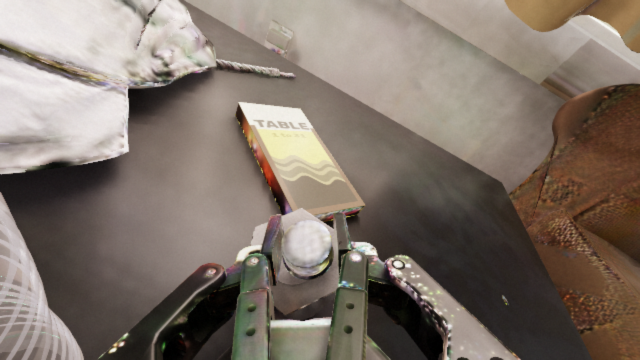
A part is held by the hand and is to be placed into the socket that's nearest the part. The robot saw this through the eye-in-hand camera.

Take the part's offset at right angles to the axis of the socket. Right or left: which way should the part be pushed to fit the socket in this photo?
It should be pushed to the left.
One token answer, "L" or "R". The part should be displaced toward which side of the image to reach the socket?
L
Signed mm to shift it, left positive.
9.0 mm
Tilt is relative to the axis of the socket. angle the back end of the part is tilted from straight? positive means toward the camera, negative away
-6°
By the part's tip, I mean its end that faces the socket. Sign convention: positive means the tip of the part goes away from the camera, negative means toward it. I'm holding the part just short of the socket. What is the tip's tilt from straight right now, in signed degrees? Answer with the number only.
-6
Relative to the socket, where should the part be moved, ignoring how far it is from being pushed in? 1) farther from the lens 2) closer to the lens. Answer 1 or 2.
1
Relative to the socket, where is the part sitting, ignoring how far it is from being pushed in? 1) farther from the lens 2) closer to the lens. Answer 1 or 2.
2
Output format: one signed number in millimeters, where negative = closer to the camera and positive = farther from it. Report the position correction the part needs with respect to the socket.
4.5
